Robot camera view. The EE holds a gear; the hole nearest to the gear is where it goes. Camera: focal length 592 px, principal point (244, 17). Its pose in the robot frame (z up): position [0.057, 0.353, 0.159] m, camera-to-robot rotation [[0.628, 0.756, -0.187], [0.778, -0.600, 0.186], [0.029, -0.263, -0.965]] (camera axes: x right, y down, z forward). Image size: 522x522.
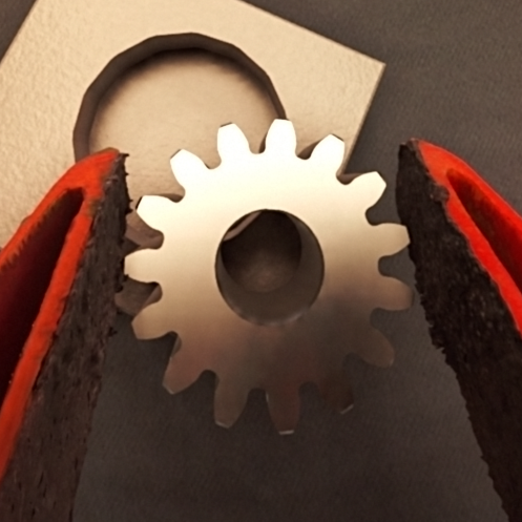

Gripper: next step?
Move the gear 16 mm to the left and 21 mm toward the top of the picture. Then guide it straight in.
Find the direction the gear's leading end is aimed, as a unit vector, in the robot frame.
[0.01, 0.00, -1.00]
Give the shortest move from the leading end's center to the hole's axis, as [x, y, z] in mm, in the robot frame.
[-25.9, 0.6, 0.0]
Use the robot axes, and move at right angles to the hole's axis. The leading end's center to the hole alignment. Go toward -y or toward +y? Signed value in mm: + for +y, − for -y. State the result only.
1
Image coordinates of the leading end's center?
(260, 247)
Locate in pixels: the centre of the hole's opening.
(181, 136)
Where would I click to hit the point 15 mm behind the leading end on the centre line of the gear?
(265, 257)
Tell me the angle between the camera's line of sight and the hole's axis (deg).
6
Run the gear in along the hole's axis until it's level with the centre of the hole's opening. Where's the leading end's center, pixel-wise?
(259, 243)
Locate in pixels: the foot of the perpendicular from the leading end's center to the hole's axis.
(178, 134)
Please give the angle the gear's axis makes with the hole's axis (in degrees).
0
